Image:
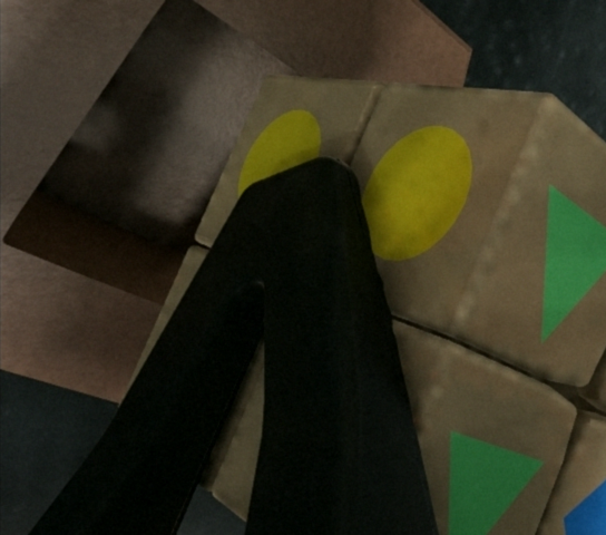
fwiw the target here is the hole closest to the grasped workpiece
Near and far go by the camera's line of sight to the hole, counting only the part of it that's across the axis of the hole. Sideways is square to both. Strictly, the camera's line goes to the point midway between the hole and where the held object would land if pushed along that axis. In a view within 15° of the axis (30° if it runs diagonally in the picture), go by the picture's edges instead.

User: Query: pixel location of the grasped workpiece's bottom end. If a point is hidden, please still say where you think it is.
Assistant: (323, 295)
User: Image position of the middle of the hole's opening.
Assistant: (211, 186)
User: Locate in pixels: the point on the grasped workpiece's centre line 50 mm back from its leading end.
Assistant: (589, 407)
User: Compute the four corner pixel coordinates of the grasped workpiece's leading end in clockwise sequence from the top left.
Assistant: (266, 67), (482, 210), (368, 476), (107, 412)
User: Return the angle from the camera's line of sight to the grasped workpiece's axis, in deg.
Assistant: 38.7°
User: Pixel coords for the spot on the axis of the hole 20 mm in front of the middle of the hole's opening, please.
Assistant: (245, 238)
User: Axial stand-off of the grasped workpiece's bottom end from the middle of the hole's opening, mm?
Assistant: 43.4 mm
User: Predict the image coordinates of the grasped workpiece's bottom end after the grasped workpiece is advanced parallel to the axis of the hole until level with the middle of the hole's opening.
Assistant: (235, 170)
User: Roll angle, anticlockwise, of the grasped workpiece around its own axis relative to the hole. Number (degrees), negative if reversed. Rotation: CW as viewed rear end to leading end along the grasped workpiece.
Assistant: 1.1
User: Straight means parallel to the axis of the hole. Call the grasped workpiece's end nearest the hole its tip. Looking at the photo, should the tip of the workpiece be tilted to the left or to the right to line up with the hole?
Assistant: To the right.
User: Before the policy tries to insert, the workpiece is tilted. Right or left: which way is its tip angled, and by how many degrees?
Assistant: Left, 19.2 degrees
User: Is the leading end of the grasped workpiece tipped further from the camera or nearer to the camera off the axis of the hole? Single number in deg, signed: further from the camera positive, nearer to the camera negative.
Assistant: 7.9
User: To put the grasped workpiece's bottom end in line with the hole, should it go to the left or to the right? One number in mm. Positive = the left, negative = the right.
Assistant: 5.3
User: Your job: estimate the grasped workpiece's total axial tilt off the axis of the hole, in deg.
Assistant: 20.7°
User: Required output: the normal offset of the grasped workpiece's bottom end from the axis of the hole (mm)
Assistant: 5.3 mm
